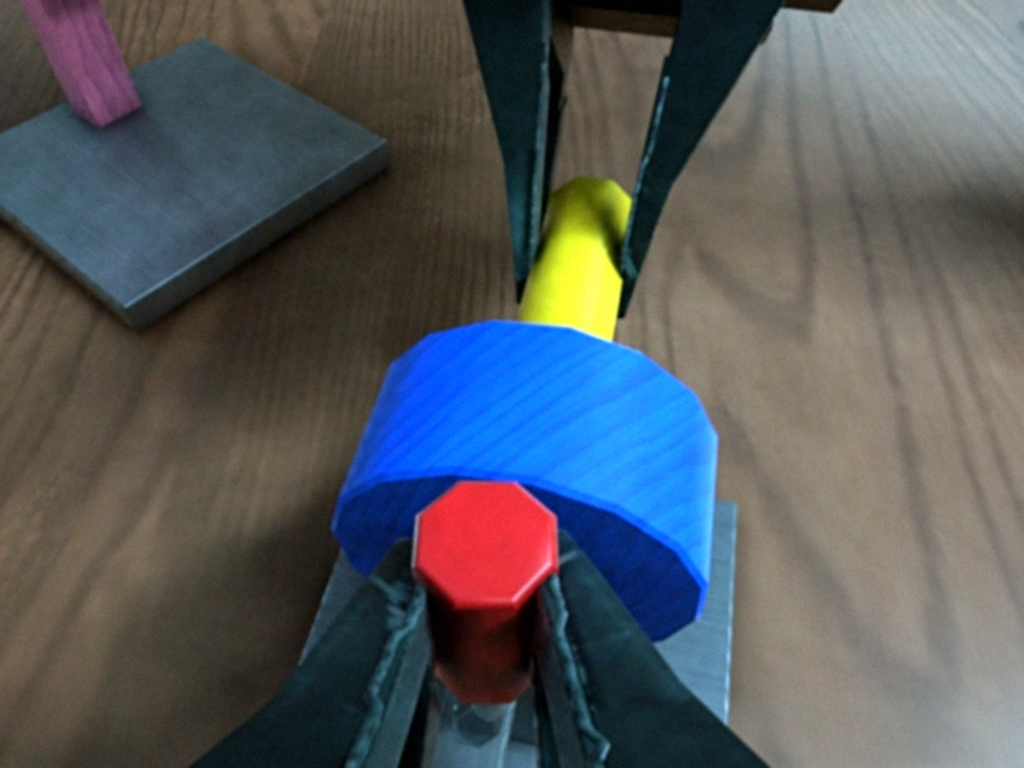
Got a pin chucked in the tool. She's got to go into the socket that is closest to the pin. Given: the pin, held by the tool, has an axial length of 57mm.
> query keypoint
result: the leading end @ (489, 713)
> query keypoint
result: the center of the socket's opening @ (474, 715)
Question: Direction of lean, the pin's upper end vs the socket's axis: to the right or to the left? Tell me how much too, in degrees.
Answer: Right, 1 degree

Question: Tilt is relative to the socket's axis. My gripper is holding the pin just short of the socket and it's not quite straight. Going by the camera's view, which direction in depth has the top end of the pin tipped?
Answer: Away from the camera

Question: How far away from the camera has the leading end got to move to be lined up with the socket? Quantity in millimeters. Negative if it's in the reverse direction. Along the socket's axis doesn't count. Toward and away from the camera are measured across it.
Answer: 0.5

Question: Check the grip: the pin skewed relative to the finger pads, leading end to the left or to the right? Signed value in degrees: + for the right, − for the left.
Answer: 0

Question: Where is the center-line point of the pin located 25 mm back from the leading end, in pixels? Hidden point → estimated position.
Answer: (488, 653)

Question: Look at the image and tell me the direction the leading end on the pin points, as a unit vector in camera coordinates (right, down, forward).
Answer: [-0.01, 0.64, 0.77]

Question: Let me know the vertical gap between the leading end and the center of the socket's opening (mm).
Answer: 2.1 mm

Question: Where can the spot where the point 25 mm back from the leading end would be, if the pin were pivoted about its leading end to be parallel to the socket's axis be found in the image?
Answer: (486, 660)

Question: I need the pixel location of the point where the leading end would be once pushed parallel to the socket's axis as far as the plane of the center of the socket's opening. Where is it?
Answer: (490, 717)
